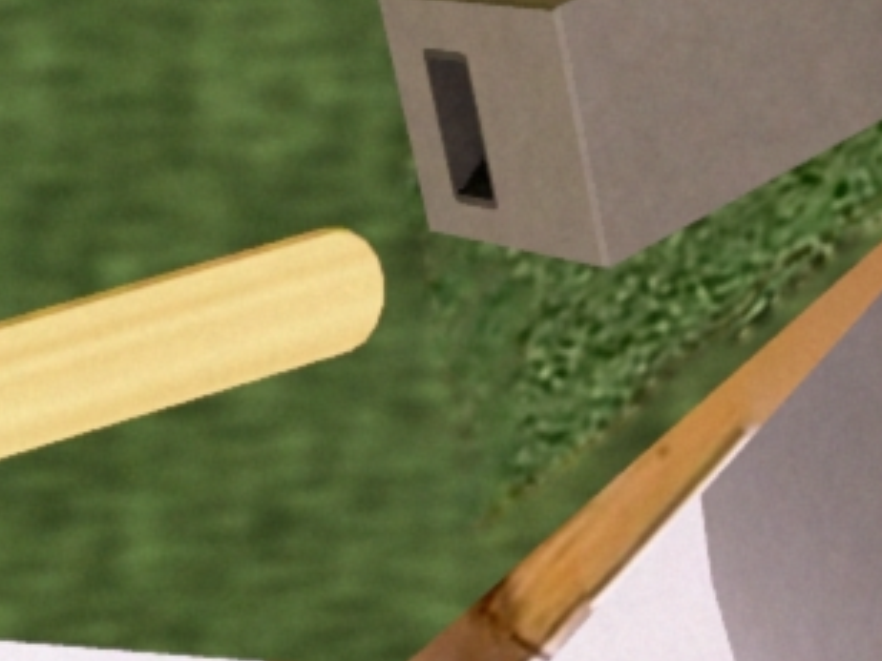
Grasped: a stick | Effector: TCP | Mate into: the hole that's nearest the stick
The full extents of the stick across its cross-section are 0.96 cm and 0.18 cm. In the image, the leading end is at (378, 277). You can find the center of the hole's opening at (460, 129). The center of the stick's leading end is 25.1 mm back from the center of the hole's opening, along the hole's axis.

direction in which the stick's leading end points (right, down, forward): [0.90, -0.27, 0.33]

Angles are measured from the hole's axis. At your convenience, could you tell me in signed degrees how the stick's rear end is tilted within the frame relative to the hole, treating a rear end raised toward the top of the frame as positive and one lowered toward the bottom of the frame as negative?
+10°

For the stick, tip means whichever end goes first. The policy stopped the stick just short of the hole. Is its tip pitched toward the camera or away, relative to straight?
Its tip is pitched toward the camera.

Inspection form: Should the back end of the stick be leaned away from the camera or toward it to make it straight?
The back end should be leaned 3° toward the camera.

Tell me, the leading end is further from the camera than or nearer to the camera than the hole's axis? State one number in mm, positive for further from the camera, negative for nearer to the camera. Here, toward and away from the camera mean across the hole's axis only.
-16.9

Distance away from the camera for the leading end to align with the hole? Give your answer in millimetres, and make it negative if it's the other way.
16.9
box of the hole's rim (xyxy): [426, 57, 494, 201]
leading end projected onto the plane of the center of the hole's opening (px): (614, 154)

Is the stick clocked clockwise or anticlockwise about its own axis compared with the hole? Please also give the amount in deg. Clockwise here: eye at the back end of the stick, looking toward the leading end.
anticlockwise, 1 degree
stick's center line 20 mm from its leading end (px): (149, 345)
